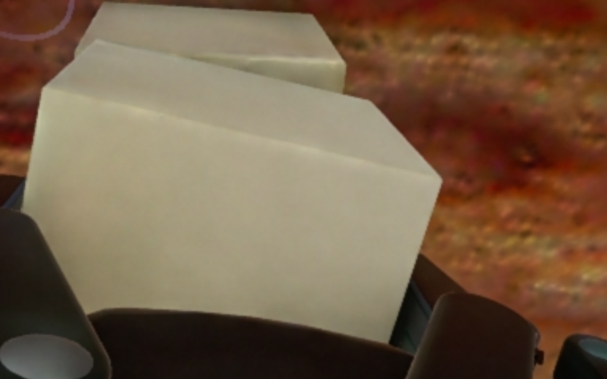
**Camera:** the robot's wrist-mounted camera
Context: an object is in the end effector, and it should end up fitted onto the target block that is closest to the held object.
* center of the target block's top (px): (203, 183)
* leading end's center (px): (204, 198)
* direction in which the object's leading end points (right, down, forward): [0.00, -0.30, 0.96]
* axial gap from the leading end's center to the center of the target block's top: 8.4 mm
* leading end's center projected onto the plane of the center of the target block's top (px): (204, 184)
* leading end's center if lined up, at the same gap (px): (203, 197)

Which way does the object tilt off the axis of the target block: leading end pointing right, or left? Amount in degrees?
0.6° right

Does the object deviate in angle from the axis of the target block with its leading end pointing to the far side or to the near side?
far side

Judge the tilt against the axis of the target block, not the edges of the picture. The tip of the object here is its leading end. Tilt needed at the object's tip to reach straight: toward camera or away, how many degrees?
Toward, 4.7°

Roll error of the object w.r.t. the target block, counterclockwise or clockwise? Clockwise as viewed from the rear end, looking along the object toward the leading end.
clockwise

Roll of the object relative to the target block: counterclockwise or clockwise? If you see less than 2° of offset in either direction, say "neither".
clockwise
